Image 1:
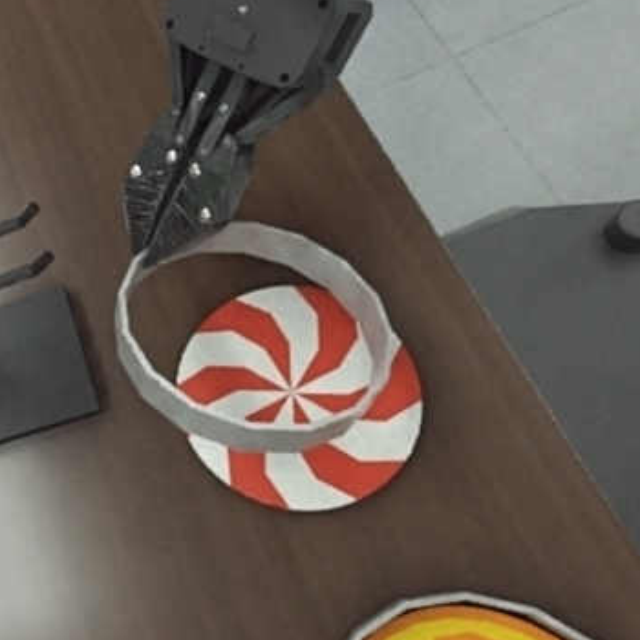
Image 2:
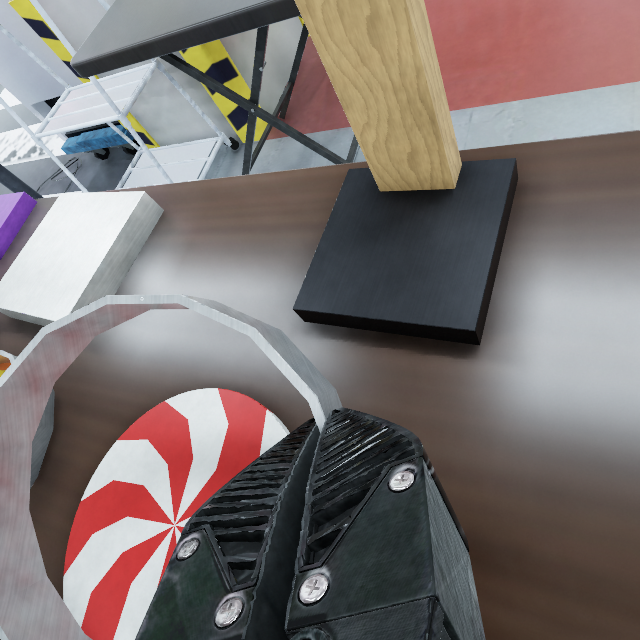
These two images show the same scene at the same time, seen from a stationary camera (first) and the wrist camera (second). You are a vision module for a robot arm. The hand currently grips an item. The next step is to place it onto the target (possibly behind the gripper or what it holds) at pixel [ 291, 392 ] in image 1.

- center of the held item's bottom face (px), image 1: (242, 339)
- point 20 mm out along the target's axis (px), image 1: (291, 385)
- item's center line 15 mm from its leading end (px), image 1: (248, 323)
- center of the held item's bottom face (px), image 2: (177, 491)
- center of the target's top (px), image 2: (174, 525)
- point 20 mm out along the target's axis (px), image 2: (143, 519)
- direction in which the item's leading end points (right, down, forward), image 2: [0.26, 0.05, 0.96]
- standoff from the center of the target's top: 39.5 mm
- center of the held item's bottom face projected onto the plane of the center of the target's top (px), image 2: (236, 508)
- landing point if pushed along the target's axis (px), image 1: (246, 356)

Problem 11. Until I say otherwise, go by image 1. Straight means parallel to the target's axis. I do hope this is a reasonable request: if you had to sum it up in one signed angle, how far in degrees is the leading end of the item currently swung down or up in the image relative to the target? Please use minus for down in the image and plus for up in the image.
-20°

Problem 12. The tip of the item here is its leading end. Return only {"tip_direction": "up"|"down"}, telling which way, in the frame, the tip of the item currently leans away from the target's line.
{"tip_direction": "down"}

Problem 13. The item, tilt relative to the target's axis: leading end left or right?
left

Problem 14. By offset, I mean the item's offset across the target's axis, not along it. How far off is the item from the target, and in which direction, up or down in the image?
24.1 mm up

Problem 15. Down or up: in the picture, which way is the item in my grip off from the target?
up

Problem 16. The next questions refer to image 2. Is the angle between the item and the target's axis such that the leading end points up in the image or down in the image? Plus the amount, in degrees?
25° up

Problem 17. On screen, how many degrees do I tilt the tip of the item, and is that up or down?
25°, down

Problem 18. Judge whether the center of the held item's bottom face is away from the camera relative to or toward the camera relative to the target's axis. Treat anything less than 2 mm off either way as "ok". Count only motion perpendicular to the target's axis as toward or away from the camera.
toward

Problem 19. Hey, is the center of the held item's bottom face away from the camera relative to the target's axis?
no
